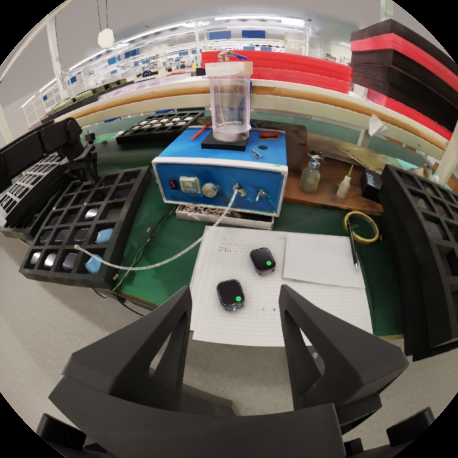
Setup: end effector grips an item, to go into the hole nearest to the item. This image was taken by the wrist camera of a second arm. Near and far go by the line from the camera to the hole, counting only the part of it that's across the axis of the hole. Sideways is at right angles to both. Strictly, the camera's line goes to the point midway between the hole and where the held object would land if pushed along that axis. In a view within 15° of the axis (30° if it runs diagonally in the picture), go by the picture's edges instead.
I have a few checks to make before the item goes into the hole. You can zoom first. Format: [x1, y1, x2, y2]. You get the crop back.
[40, 130, 140, 230]
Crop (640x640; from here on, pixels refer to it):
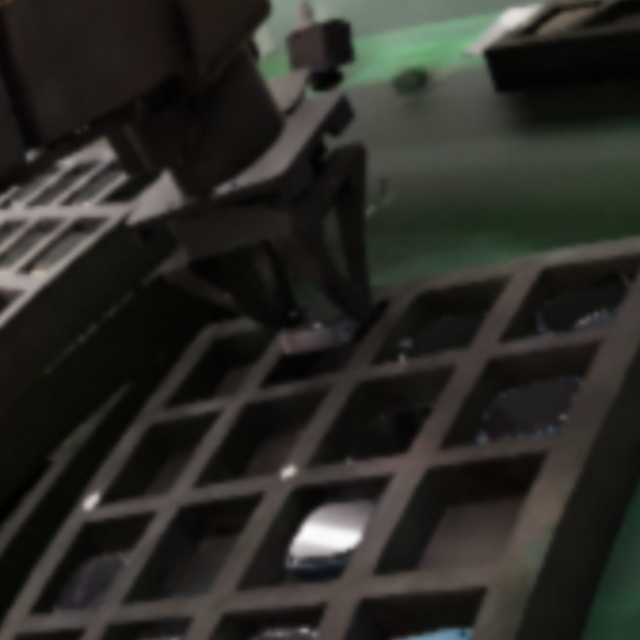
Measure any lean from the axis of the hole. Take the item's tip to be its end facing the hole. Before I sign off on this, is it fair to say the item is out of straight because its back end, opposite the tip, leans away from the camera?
Yes
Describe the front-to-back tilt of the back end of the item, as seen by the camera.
Leaning away from the camera
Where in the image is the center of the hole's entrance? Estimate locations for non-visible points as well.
(324, 342)
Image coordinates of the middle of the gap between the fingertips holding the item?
(328, 321)
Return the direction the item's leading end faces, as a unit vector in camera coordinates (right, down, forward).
[0.04, 0.72, 0.70]
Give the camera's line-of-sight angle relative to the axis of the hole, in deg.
66.8
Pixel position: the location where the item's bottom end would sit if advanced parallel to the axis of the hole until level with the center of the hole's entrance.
(335, 339)
